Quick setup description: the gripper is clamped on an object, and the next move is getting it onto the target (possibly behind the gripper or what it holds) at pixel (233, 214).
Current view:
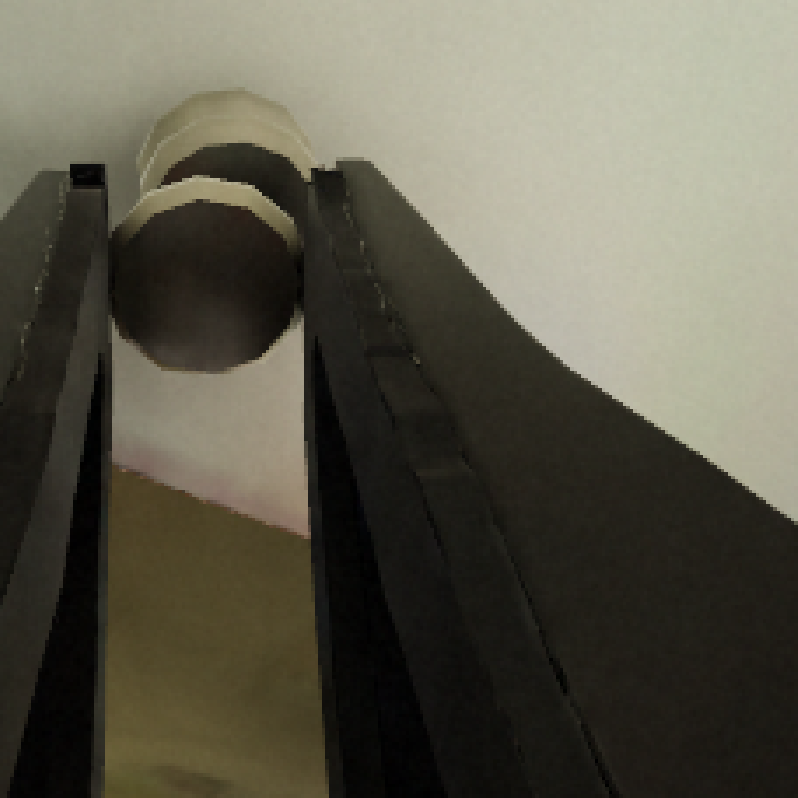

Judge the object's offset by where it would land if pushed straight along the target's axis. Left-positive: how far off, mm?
3 mm
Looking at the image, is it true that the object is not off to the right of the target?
Yes
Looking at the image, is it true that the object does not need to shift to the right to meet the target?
No
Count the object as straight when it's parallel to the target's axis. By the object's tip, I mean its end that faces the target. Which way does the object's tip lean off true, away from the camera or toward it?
Away
